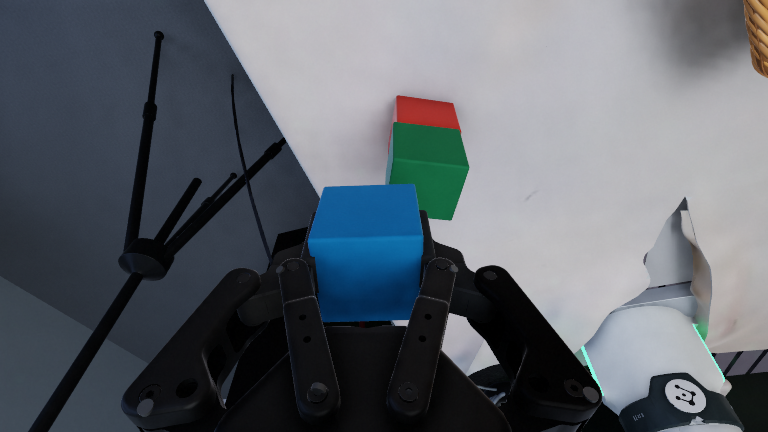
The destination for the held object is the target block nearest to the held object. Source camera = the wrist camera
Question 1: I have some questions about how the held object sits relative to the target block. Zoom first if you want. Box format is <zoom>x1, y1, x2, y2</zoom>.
<zoom>210, 50, 550, 390</zoom>
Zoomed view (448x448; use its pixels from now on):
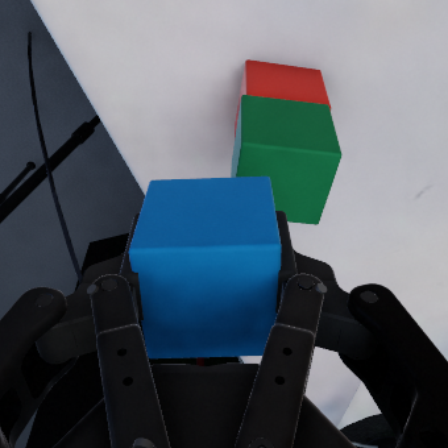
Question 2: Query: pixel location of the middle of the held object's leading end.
(213, 228)
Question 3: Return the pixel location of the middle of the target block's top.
(283, 188)
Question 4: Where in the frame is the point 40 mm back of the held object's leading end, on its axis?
(209, 290)
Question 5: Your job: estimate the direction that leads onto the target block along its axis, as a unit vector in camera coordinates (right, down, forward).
[0.01, -0.68, 0.73]
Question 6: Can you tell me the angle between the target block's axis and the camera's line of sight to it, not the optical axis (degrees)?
40 deg
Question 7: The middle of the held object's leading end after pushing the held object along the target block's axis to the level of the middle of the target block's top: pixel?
(216, 166)
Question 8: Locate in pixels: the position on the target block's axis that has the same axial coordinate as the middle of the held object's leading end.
(290, 251)
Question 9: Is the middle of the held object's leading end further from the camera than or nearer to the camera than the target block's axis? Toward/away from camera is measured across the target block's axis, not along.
Nearer
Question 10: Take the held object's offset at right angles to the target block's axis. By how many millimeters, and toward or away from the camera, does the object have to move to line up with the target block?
15.9 mm away from the camera.
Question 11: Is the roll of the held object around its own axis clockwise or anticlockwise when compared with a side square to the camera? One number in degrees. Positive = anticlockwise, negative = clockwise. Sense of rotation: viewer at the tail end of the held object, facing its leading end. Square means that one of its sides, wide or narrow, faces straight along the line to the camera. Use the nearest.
+6
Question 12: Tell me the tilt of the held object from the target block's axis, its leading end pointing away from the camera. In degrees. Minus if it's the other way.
+11
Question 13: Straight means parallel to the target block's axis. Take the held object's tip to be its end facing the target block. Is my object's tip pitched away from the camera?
Yes.
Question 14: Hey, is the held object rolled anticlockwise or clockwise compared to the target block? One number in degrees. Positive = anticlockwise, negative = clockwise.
+9
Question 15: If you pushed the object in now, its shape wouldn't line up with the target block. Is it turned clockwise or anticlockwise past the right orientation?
It's turned anticlockwise past it.
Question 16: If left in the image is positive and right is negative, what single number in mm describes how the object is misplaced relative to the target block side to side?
+33.8 mm
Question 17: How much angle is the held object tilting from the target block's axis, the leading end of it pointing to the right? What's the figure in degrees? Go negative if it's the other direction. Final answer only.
-1
